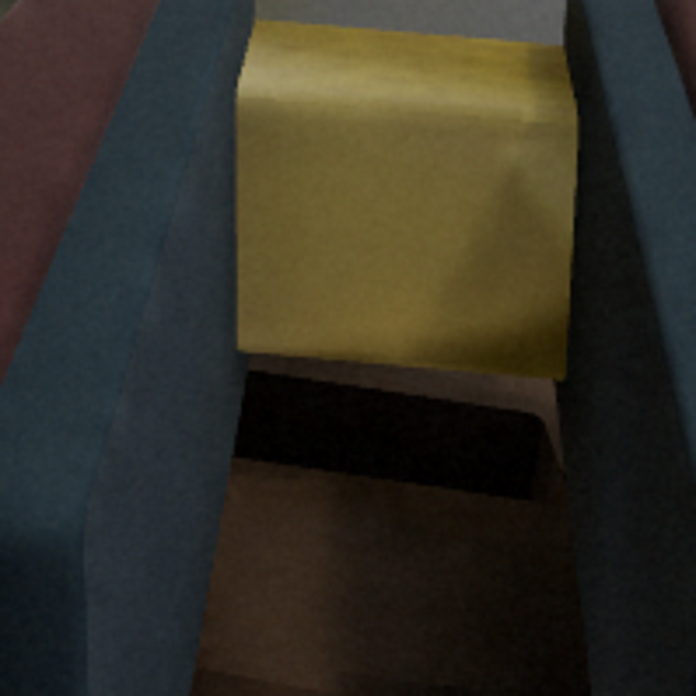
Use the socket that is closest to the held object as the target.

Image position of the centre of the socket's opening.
[348, 426]
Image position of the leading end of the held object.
[377, 316]
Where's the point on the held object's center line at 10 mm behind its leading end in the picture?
[391, 105]
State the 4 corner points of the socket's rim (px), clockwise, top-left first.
[144, 353], [542, 414], [573, 507], [126, 441]
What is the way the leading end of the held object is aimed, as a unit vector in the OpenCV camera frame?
[-0.07, 0.92, 0.39]
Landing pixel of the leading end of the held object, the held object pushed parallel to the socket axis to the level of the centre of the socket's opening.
[349, 476]
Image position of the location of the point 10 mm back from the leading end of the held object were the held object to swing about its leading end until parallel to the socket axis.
[414, 102]
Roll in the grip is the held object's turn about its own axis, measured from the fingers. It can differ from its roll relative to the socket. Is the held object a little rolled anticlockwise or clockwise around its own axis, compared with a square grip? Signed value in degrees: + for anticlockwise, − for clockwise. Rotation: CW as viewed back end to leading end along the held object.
-4
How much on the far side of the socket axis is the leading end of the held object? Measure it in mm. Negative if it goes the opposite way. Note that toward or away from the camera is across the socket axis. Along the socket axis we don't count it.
-7.6
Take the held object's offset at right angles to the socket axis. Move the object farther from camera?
Yes
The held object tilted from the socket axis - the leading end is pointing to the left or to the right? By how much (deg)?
right, 6 degrees
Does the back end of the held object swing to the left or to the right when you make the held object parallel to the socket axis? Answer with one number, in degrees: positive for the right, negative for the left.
6
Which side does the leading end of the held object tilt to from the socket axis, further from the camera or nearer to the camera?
further
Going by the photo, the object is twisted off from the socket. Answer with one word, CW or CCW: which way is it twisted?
CW
